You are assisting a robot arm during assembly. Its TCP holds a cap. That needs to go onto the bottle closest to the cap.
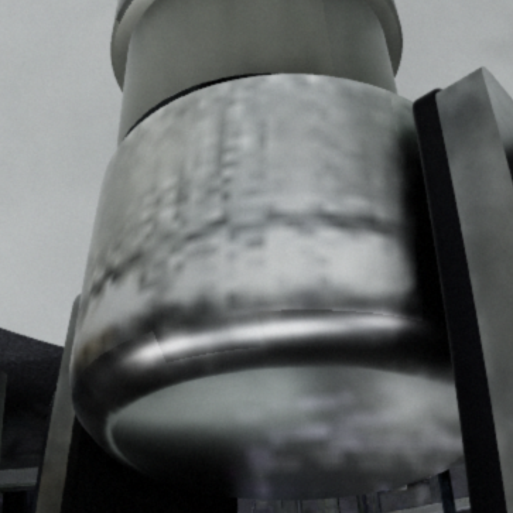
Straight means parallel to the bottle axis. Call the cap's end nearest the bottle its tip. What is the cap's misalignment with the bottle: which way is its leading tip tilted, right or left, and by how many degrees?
Right, 3 degrees

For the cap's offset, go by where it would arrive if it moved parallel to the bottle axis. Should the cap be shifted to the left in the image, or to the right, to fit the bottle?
It should be shifted to the left.

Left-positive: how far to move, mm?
2.5 mm

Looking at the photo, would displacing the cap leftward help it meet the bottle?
Yes

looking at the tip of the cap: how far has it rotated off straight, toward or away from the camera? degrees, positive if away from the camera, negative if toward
+4°

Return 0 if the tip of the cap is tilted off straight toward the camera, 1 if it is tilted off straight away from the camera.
1

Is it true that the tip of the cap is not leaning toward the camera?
Yes
